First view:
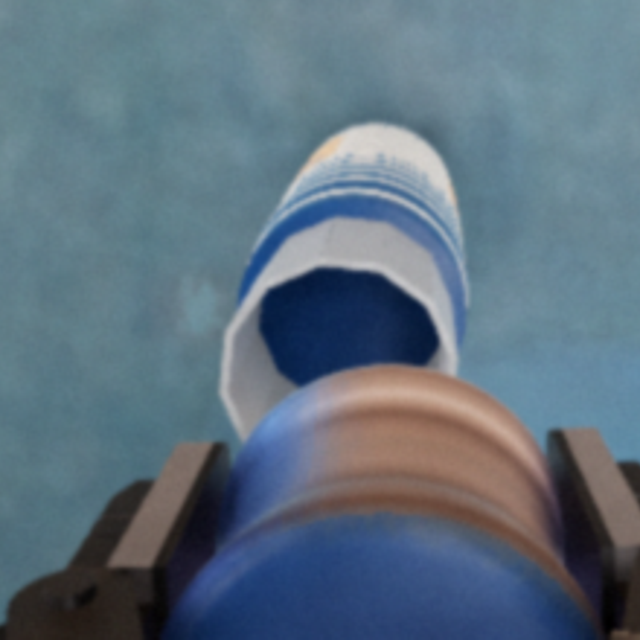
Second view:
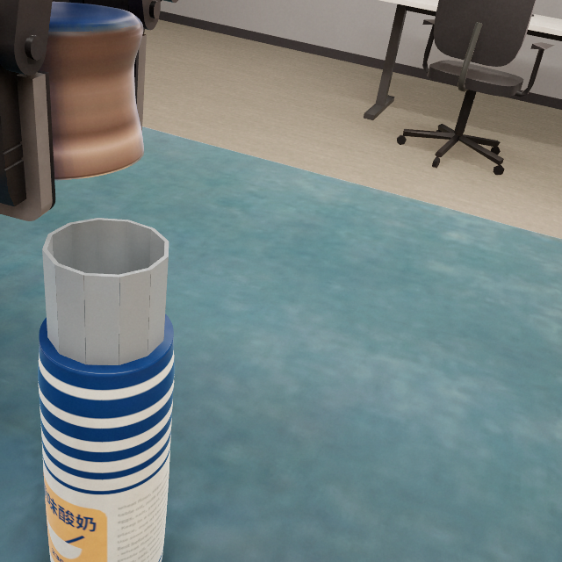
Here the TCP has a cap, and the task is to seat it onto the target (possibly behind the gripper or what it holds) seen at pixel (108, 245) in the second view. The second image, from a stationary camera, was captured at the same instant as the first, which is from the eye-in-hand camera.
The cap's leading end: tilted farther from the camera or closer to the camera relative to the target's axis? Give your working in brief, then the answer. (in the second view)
Leading end at (62, 151)
30 mm back along its center line: (49, 43)
If it were straight, that would be at (58, 45)
The difference has a component of 1.1 px farther from the camera
At about 0.82 px/mm, that's 1.1 / 0.82 = 1.3 mm
Its rear end leans asin(1.3 / 30) = 2° that way, so its leading end points closer to the camera
Answer: Closer
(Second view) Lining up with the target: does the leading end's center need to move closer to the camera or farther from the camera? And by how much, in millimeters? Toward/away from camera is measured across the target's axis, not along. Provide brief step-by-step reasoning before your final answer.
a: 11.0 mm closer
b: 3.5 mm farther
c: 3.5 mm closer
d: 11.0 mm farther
The second view: leading end at (62, 151), target at (108, 245)
The first view: leading end at (391, 525), target at (338, 374)
Let g be the gap along the axis, d the offset away from the second view's camera, and s the offset to the right in the second view
s ≈ -13.0 mm
In the second view it looks 27.1 mm out along the axis: 0.88 g + 0.48 d + 0.02 s = 27.1
In the first view it looks 11.4 mm across the axis (right is positive): -0.74 d - 0.68 s = 11.4
Solving: g = 33.0 mm, d = -3.5 mm
Answer: b
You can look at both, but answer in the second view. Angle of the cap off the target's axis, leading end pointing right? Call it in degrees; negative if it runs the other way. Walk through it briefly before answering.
Leading end at (62, 151)
30 mm back along its center line: (49, 43)
If it were straight, that would be at (58, 45)
The difference has a component of 8.8 px left
At about 3.97 px/mm, that's 8.8 / 3.97 = 2.2 mm
Its rear end leans asin(2.2 / 30) = 4° that way, so its leading end points right
Answer: 4
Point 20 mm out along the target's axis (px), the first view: (328, 421)
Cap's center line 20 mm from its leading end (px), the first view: (387, 622)
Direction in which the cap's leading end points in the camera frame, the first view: [-0.01, -0.15, 0.99]
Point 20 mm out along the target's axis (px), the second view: (108, 189)
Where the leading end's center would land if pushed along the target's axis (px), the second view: (66, 250)
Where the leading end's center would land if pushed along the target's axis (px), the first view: (395, 428)
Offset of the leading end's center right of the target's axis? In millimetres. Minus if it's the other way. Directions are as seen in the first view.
10.7
